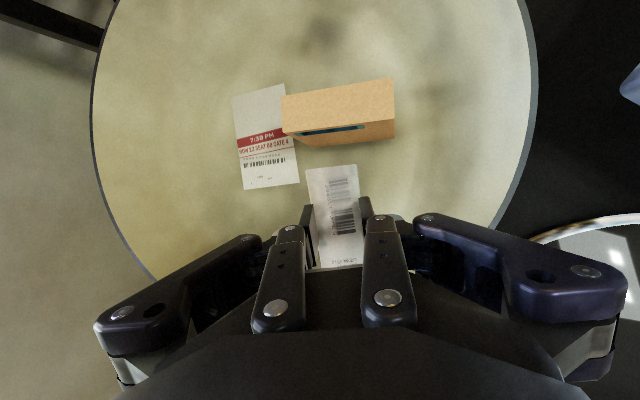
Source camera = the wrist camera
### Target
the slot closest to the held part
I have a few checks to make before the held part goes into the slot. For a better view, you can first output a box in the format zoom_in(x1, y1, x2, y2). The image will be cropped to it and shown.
zoom_in(170, 110, 430, 370)
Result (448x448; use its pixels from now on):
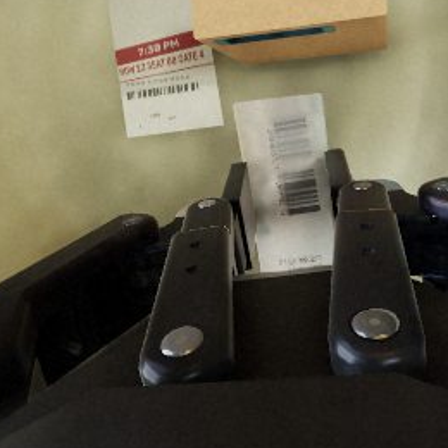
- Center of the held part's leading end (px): (276, 97)
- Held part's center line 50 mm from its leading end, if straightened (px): (284, 242)
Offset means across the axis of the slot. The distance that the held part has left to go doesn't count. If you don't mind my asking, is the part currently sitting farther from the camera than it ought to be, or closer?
closer
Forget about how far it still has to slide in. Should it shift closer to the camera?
No
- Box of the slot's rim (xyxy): [222, 26, 325, 44]
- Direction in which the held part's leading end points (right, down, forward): [-0.13, -0.98, -0.12]
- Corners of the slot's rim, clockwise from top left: (222, 39), (321, 26), (325, 32), (230, 44)
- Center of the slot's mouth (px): (273, 36)
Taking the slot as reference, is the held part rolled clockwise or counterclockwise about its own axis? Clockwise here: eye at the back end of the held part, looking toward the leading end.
Clockwise
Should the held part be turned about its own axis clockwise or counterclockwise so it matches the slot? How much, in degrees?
Counterclockwise, 10°
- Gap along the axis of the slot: 23.0 mm
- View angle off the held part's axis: 90°
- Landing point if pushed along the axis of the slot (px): (273, 29)
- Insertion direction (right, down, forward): [-0.05, -1.00, -0.03]
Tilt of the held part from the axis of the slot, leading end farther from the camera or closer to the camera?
Closer
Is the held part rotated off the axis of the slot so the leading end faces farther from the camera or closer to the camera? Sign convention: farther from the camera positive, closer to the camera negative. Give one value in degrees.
-6
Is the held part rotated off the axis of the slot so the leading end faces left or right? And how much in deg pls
Left, 4°
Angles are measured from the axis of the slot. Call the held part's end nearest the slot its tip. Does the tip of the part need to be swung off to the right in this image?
Yes.
